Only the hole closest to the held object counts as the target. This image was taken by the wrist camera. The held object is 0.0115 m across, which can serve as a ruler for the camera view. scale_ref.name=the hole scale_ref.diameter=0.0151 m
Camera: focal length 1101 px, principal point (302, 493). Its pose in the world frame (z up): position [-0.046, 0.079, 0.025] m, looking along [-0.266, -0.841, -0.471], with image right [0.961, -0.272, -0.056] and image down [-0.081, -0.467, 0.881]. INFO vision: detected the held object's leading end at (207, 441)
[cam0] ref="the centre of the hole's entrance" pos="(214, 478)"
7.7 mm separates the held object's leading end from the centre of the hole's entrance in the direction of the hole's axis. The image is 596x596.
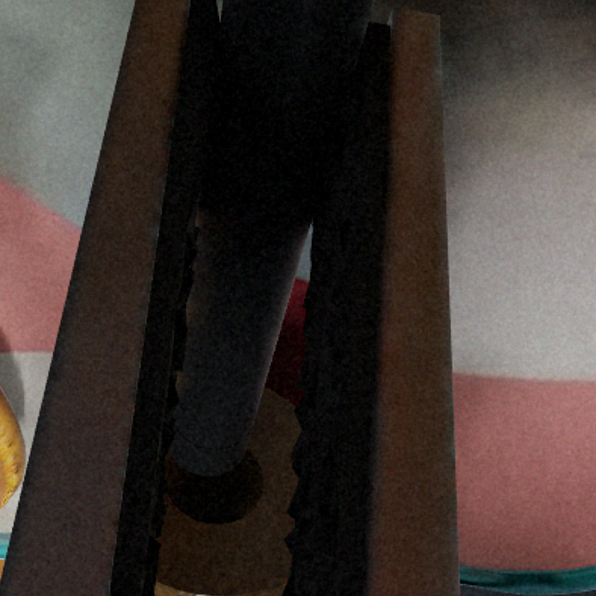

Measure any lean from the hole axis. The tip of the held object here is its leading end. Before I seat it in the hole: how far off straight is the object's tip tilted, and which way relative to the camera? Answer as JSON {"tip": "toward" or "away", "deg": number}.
{"tip": "away", "deg": 5.3}
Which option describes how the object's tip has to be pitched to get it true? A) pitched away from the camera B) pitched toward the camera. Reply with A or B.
B
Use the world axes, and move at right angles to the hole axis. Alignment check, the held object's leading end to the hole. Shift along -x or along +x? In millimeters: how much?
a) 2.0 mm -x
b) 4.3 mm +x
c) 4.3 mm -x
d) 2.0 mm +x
d
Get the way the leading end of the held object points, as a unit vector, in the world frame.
[-0.43, -0.90, -0.09]
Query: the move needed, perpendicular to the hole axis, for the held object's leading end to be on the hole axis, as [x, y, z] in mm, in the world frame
[2.0, -1.0, 1.8]
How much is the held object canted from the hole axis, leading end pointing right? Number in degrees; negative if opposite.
1.0
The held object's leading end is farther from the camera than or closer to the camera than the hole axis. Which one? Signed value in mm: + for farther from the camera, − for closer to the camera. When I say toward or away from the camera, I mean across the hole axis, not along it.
1.5
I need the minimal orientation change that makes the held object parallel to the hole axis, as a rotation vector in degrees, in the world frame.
[-5, 2, -2]
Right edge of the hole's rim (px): (263, 491)
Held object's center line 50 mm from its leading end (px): (248, 238)
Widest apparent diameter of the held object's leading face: 80 px
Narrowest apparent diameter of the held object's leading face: 72 px
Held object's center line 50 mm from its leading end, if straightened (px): (266, 207)
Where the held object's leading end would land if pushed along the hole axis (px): (200, 466)
